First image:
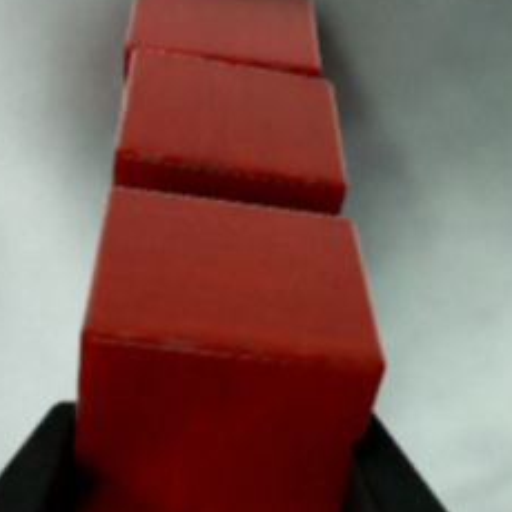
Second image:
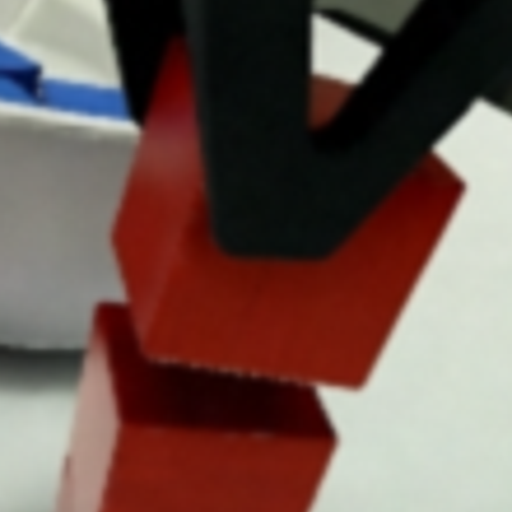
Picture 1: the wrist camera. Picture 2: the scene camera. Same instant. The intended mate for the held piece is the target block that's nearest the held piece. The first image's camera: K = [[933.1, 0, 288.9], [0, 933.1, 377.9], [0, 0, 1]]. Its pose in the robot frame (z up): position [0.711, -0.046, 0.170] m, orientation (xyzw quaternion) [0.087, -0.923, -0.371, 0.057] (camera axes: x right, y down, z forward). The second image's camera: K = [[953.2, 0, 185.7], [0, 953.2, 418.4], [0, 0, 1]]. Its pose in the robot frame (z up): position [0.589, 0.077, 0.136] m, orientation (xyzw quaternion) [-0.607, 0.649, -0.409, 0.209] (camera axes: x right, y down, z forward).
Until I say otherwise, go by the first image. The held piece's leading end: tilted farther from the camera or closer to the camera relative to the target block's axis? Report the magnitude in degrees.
4.8° farther
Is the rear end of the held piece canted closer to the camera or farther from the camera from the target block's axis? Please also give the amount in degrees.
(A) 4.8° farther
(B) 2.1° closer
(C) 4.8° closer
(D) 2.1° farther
C
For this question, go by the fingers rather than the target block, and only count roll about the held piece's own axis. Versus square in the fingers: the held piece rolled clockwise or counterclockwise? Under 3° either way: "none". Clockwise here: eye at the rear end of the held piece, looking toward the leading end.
Clockwise
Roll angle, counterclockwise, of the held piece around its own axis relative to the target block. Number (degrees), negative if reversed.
1.0
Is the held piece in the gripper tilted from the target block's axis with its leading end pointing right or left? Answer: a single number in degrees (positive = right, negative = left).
-0.8
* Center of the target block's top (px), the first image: [216, 262]
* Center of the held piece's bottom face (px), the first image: [217, 301]
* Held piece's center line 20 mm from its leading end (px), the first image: [217, 396]
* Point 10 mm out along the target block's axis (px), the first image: [215, 307]
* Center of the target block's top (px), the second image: [213, 364]
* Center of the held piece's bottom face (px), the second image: [229, 313]
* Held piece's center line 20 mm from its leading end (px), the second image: [280, 184]
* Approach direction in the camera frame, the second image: [-0.22, 0.78, 0.58]
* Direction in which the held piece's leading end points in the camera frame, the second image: [-0.31, 0.77, 0.56]
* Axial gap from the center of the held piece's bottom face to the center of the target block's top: 9.0 mm
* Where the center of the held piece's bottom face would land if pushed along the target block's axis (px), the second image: [214, 365]
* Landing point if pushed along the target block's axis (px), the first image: [218, 262]
